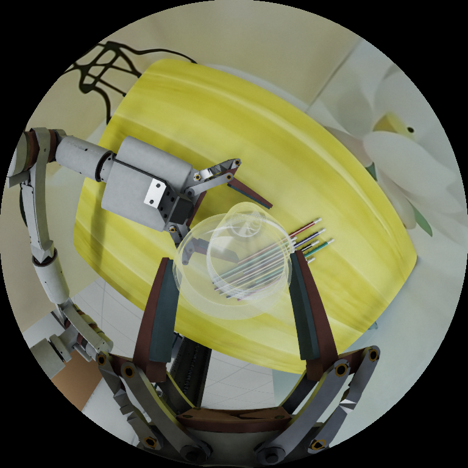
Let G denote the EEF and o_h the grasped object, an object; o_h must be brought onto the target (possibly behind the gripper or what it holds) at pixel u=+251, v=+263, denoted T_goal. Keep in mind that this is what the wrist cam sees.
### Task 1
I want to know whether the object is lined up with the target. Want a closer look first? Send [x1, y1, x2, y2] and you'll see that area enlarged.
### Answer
[120, 150, 330, 360]
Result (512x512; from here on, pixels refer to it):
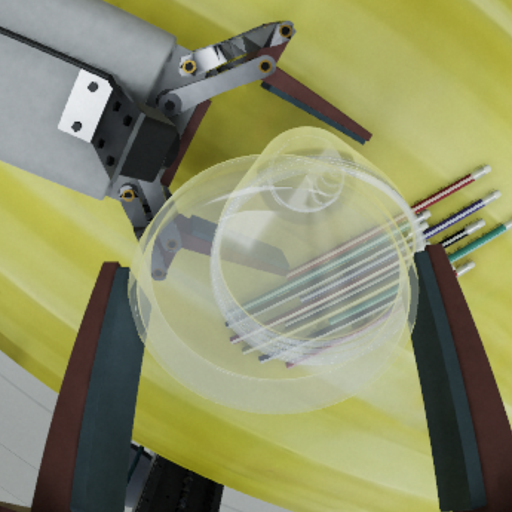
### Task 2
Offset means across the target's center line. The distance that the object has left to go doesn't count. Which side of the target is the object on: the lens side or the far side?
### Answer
the lens side
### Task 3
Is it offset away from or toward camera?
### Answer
Toward
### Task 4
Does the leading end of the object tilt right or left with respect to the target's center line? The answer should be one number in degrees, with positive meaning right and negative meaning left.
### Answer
-1
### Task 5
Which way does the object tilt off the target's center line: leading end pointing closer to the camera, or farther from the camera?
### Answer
Closer
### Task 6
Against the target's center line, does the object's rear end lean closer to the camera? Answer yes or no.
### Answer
No
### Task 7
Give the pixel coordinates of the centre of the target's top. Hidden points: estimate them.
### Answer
(320, 277)
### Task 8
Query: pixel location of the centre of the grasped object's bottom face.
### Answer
(274, 287)
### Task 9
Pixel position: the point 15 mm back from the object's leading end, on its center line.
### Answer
(271, 319)
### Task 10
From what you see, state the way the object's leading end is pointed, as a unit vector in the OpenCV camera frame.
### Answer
[0.03, -0.32, 0.95]
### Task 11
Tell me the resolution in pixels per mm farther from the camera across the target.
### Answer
3.1
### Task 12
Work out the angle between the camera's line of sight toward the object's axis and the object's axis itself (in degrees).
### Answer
31 deg
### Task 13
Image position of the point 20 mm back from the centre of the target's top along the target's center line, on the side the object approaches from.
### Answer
(324, 310)
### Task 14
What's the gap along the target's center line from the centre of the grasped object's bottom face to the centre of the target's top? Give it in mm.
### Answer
11.2 mm
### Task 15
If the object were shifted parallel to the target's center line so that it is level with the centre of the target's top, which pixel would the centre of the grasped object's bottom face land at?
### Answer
(276, 270)
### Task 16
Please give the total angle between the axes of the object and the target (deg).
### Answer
5 deg
